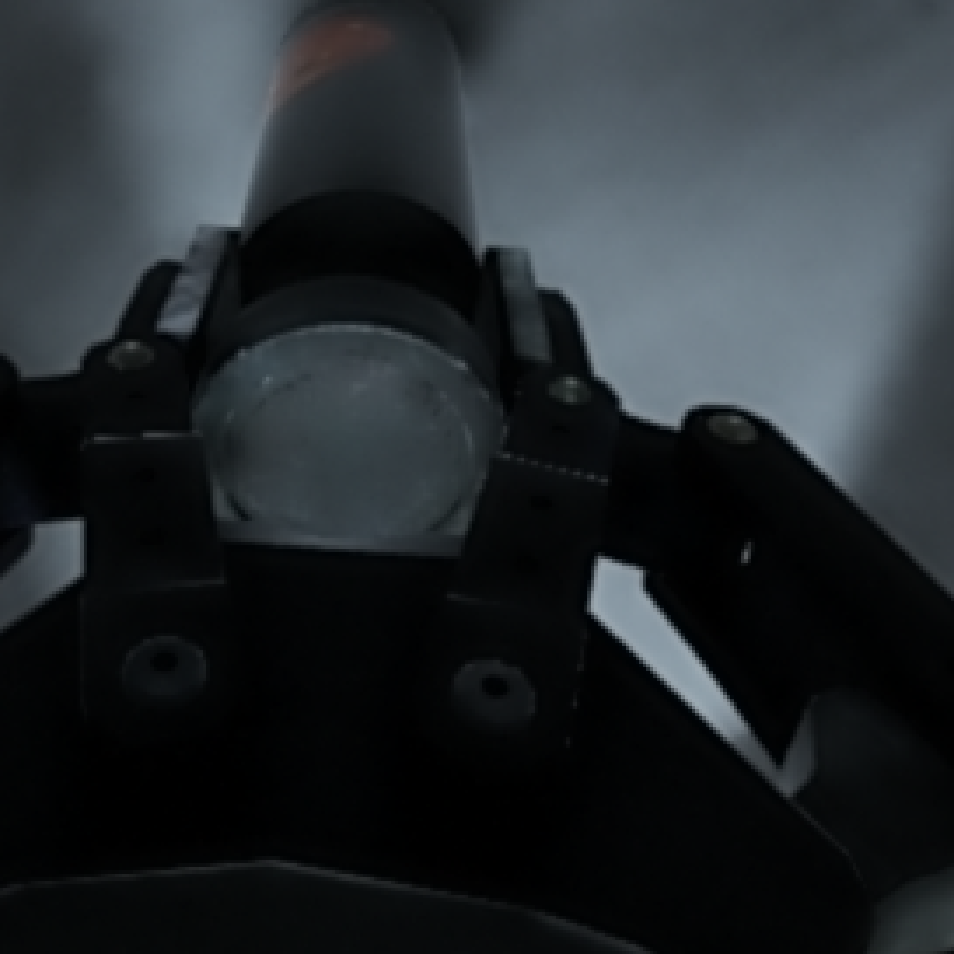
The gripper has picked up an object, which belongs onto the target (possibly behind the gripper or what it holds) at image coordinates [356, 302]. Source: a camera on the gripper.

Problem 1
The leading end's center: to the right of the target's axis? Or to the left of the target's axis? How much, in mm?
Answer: 0.5 mm left
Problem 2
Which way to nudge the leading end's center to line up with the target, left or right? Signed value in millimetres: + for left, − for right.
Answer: -0.5
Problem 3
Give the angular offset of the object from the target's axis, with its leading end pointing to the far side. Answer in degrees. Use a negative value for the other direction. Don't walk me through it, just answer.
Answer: 4
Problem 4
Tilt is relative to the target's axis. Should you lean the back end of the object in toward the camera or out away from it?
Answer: away
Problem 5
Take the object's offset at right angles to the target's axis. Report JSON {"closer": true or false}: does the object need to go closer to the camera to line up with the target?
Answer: {"closer": false}
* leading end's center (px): (348,406)
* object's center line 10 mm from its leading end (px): (346,451)
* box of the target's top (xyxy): [227, 188, 486, 402]
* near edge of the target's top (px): (361,187)
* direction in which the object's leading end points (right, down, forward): [0.01, -0.52, 0.85]
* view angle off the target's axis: 34°
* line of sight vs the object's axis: 36°
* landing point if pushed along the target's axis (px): (353,291)
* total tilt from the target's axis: 4°
